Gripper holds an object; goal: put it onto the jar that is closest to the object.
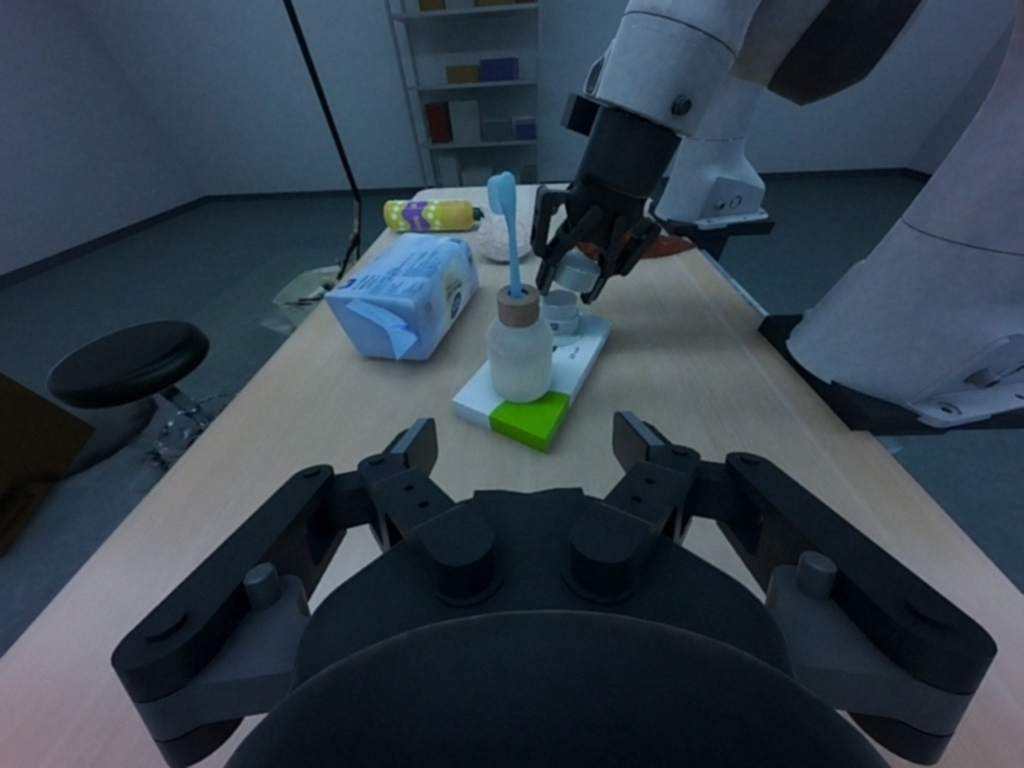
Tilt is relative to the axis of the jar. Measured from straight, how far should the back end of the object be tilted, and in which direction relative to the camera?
4°, toward the camera

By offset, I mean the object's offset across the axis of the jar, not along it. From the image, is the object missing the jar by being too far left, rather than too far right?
No

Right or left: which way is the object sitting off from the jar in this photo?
right

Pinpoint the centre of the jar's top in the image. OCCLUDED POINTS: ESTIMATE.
[559, 297]

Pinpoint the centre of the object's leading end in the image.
[570, 280]

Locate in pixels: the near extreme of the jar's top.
[558, 307]

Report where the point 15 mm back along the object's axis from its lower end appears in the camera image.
[576, 268]

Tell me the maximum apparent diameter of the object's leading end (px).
45

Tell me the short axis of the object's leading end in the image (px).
18

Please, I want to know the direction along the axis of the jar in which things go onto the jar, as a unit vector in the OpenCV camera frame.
[0.05, 0.70, 0.72]

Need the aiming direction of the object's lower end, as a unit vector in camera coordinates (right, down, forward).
[-0.28, 0.68, 0.67]

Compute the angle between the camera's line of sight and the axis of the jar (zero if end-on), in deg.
60

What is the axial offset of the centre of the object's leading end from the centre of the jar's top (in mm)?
22.6

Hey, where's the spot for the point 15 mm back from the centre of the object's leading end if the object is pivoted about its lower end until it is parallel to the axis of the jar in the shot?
[572, 268]

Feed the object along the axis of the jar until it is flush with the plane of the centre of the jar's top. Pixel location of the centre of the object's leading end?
[569, 297]
